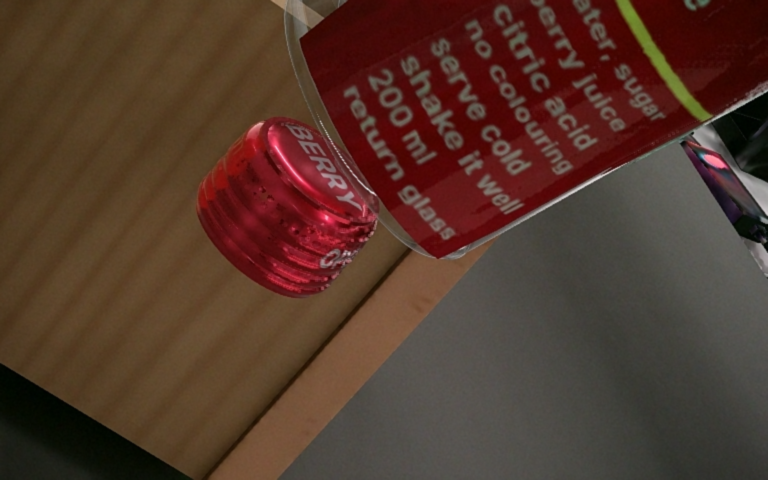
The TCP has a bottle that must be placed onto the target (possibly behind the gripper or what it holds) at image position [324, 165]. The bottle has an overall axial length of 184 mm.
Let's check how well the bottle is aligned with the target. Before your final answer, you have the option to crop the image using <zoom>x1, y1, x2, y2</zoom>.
<zoom>130, 0, 590, 460</zoom>
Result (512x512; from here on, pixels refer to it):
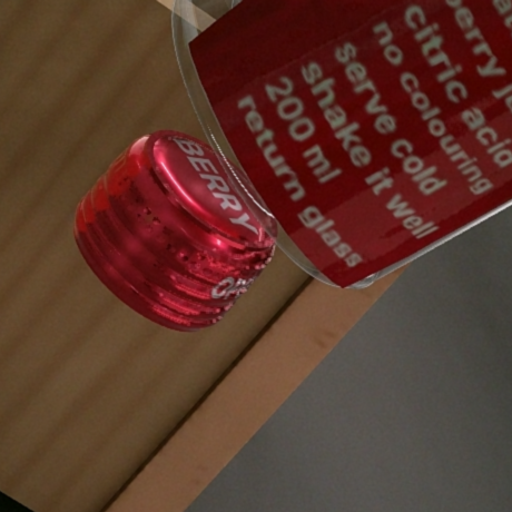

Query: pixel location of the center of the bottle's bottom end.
(257, 141)

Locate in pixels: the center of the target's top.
(216, 184)

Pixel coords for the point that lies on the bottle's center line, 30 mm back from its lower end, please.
(431, 44)

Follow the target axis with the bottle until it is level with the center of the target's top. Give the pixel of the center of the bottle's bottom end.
(212, 193)

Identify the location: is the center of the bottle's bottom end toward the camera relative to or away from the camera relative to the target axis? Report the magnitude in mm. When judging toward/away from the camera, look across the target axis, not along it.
toward, 4 mm

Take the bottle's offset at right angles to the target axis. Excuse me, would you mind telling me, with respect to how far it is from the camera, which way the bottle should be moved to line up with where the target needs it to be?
Farther from the camera

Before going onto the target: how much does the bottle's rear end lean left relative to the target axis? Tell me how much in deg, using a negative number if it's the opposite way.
-19

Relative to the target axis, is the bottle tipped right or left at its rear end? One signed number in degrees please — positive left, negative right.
-19
